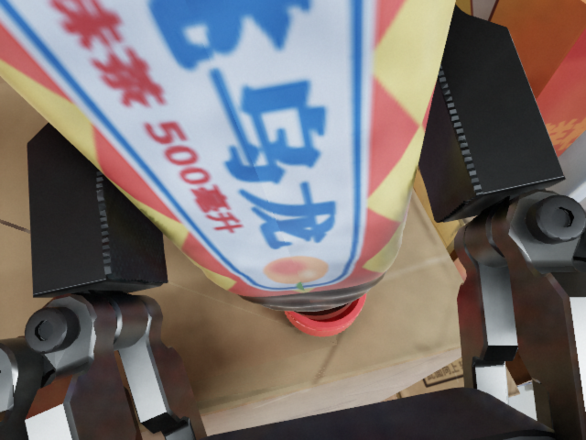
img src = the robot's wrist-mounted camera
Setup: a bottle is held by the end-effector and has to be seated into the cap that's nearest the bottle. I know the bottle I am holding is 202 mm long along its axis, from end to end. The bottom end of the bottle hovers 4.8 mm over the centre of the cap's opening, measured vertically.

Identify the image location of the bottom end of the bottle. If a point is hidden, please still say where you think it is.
(319, 281)
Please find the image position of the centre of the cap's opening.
(323, 284)
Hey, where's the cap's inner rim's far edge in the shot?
(330, 252)
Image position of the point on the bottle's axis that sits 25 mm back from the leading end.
(313, 258)
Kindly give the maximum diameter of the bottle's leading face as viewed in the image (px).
76
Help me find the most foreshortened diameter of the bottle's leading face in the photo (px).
71
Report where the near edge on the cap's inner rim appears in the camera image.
(315, 321)
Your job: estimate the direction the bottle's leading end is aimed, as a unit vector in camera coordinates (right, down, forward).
[0.16, 0.50, 0.85]
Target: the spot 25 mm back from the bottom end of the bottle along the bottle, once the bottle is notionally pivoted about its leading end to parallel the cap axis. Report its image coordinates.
(324, 256)
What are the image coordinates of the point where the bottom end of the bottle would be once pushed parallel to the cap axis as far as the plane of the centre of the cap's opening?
(318, 285)
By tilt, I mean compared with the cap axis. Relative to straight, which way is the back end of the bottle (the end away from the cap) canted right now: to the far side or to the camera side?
Camera side
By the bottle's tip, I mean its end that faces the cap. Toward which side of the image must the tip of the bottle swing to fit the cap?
Left
